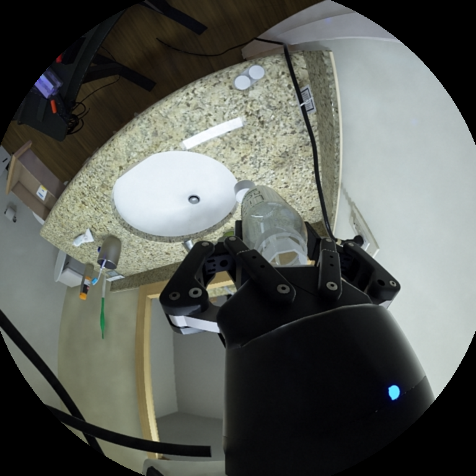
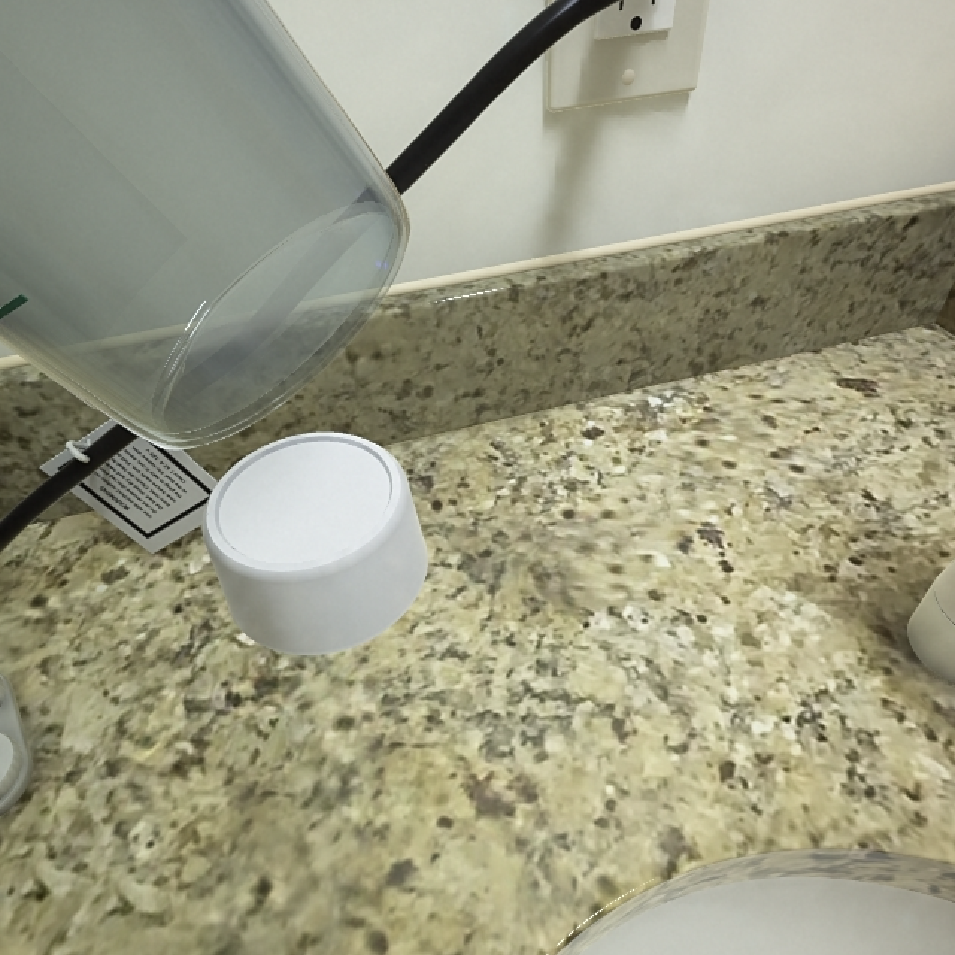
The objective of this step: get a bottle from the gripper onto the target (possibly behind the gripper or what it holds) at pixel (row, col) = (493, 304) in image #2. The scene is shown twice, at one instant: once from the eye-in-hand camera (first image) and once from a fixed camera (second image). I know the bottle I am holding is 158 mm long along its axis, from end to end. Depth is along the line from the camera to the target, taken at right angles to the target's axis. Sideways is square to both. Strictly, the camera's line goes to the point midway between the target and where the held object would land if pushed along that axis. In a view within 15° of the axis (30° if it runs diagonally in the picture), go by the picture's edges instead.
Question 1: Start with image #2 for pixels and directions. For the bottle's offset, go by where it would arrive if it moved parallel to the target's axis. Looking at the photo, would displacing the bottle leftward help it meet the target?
Yes

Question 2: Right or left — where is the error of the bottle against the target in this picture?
Right

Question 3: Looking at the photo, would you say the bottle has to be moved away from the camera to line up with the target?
No

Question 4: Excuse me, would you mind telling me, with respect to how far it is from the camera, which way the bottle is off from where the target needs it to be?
Too far from the camera

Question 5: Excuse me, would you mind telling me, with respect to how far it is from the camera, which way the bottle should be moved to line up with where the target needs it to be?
Nearer the camera

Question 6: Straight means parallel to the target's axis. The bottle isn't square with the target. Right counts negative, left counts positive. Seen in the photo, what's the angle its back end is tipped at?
28°

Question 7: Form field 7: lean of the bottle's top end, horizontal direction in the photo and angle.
Left, 28°
